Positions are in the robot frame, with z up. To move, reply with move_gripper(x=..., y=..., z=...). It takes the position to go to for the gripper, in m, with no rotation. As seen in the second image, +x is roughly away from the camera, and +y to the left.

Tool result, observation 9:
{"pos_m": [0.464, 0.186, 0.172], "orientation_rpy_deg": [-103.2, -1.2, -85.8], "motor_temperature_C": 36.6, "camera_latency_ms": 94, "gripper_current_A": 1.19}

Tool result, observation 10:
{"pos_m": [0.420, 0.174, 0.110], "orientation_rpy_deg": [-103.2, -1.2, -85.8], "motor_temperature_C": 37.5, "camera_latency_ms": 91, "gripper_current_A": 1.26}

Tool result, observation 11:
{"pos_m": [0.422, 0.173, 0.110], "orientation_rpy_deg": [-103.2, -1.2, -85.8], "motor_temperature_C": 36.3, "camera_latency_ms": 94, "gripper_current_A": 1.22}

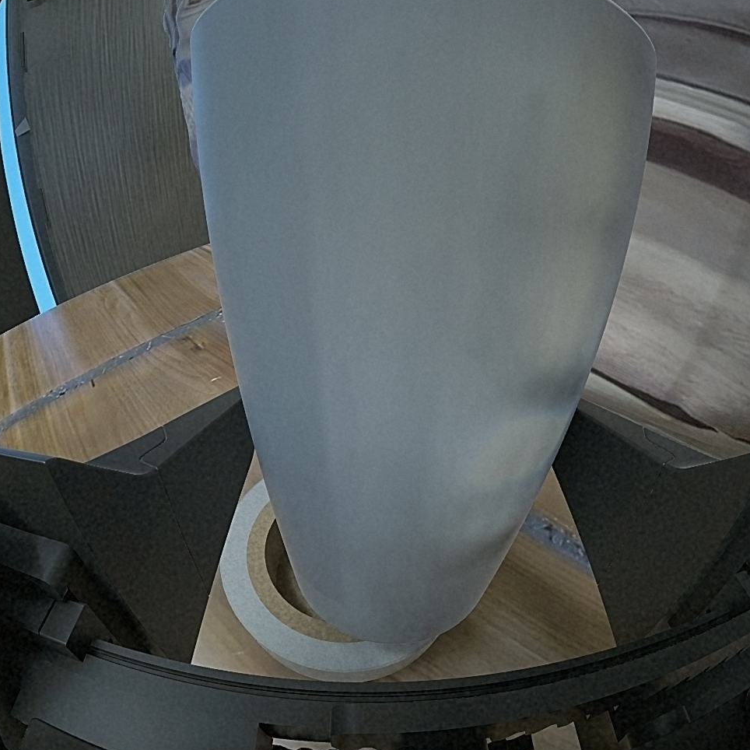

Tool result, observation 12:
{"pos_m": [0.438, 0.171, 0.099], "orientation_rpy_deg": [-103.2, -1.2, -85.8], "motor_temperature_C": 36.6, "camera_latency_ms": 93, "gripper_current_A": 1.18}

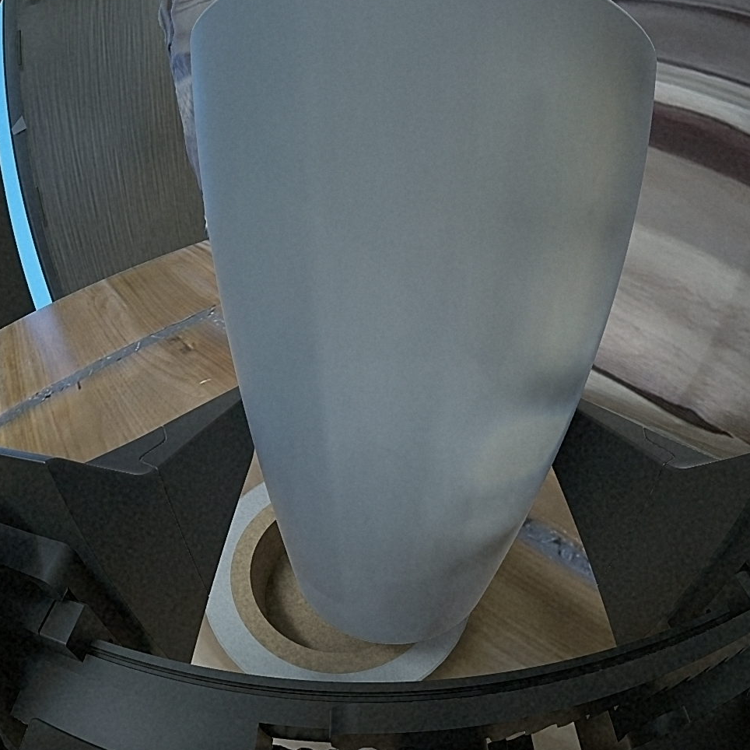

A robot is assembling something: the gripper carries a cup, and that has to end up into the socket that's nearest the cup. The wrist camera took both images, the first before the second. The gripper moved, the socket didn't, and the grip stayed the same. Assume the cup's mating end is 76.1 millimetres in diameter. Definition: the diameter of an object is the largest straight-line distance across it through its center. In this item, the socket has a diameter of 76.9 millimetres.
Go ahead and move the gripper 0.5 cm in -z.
move_gripper(x=0.438, y=0.171, z=0.094)
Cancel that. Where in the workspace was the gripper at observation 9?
[0.464, 0.186, 0.172]
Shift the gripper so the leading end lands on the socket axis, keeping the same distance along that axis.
move_gripper(x=0.444, y=0.193, z=0.099)
